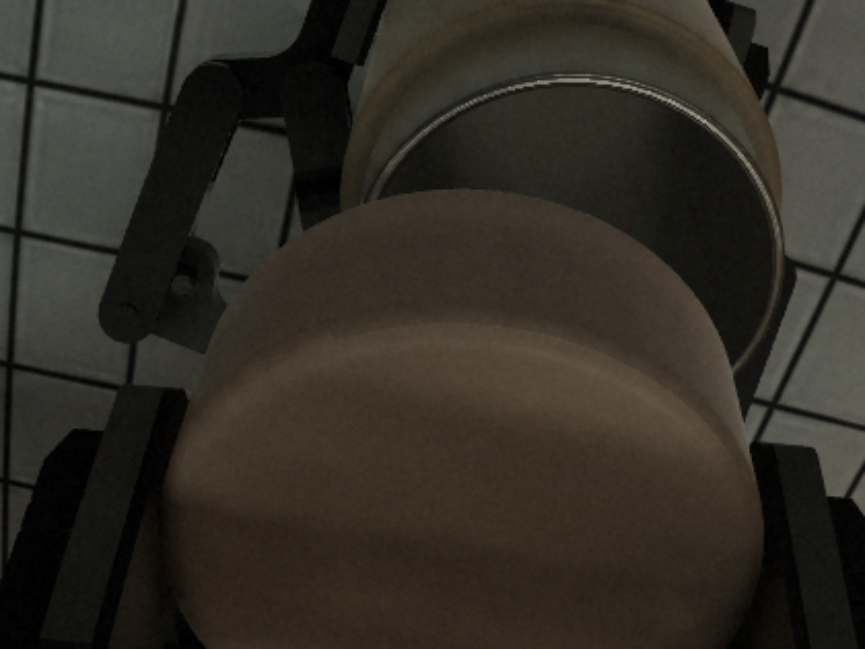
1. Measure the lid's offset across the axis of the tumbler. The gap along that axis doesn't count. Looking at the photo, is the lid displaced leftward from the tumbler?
Yes
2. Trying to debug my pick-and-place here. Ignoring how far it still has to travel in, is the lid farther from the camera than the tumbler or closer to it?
Farther
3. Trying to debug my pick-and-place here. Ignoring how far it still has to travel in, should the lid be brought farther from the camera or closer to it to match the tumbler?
Closer
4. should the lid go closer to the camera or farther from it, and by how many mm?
closer to the camera, 7.7 mm
